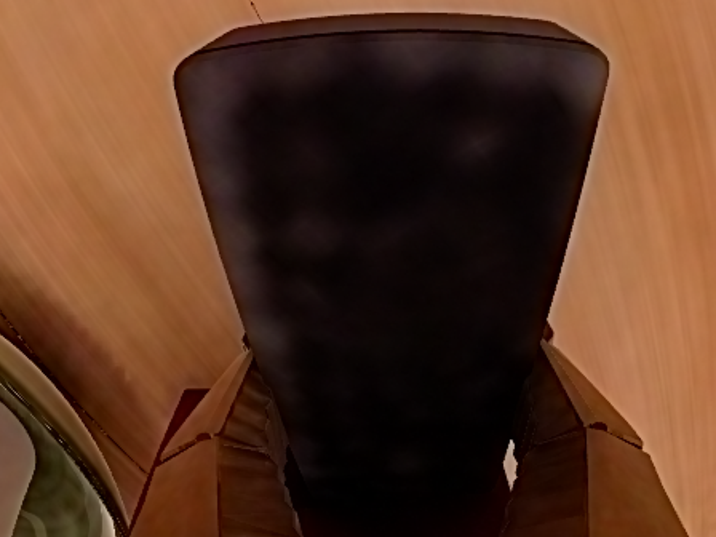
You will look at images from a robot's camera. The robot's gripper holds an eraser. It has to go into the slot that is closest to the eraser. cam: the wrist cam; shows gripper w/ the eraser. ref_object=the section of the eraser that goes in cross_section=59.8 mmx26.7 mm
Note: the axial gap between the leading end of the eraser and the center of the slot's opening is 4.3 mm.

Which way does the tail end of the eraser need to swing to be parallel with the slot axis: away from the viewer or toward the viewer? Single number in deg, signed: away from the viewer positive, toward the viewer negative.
+12.5
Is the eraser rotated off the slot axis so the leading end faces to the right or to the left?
right
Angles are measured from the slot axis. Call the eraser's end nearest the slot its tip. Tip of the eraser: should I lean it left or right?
Left.
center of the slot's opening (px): (297, 471)
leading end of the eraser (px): (401, 463)
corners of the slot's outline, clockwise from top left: (216, 439), (391, 439), (395, 507), (197, 505)
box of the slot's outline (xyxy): [197, 439, 395, 507]
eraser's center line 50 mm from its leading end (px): (397, 358)
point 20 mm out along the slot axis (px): (290, 427)
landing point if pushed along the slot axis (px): (401, 472)
